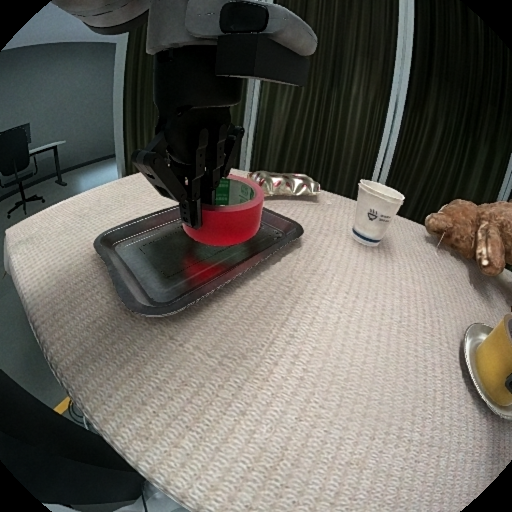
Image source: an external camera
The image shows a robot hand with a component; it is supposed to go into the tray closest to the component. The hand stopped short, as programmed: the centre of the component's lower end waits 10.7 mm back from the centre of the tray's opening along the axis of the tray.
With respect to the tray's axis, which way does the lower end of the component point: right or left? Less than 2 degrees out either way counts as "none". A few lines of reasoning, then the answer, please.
Lower end at (221, 220)
30 mm back along its center line: (221, 200)
If it were straight, that would be at (222, 198)
The difference has a component of 0.2 px left
At about 0.81 px/mm, that's 0.2 / 0.81 = 0.2 mm
Its upper end leans asin(0.2 / 30) = 0° that way
Answer: none
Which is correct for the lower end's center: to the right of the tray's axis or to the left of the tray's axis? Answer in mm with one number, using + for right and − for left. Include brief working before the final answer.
Lower end at (221, 220), tray at (200, 230)
Gap along the axis ≈ 10.7 mm
Pushed straight in, it lands at (221, 227)
Its miss has a component of 20.3 px right
Scale that way ≈ 0.76 px/mm
Offset = 20.3 / 0.76 = 26.7 mm
Answer: 26.7
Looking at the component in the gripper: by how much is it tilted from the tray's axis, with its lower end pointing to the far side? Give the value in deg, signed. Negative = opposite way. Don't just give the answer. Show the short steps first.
If it were straight, the component would be seen about 64° from end-on
It's seen about 55° from end-on
Its upper end leans 64 - 55 = 9° to the near side, so its lower end points to the far side
Answer: 9
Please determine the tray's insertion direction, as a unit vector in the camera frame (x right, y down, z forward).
[-0.10, 0.82, 0.57]
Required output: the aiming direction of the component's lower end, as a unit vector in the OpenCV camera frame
[-0.12, 0.72, 0.69]
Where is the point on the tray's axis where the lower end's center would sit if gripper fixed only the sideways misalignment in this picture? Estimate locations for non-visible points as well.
(200, 223)
